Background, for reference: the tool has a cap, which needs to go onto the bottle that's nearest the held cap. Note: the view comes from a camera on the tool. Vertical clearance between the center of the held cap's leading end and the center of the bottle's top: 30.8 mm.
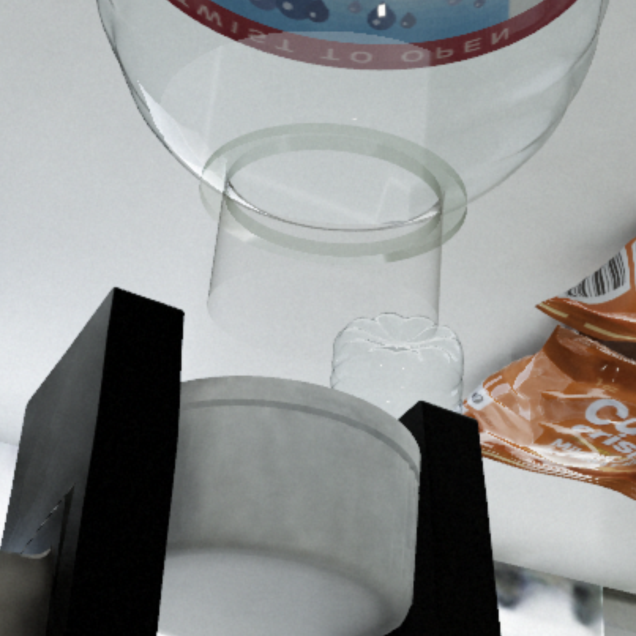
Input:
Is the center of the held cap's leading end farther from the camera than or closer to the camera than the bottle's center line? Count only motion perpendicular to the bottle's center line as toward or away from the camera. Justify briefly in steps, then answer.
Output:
Leading end at [268, 451], bottle at [332, 207]
Gap along the axis ≈ 30.8 mm
Pushed straight on, it lands at [299, 170]
Its miss has a component of 33.7 px closer to the camera
Scale that way ≈ 4.57 px/mm
Offset = 33.7 / 4.57 = 7.4 mm
Answer: Closer
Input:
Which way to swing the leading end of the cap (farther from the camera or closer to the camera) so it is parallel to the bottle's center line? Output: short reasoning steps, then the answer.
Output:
If it were straight, the cap would be seen about 72° from end-on
It's seen about 64° from end-on
Its back end leans 72 - 64 = 8° closer to the camera, so its leading end points farther from the camera
Answer: Closer
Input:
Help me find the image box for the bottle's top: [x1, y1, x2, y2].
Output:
[198, 136, 466, 267]
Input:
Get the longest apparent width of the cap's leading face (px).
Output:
304
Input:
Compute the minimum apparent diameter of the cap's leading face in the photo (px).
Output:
136
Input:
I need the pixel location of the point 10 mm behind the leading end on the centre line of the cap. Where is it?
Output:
[257, 553]
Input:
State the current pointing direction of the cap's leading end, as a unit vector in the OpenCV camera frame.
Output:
[0.05, -0.80, 0.60]
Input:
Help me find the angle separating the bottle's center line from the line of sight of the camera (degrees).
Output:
61
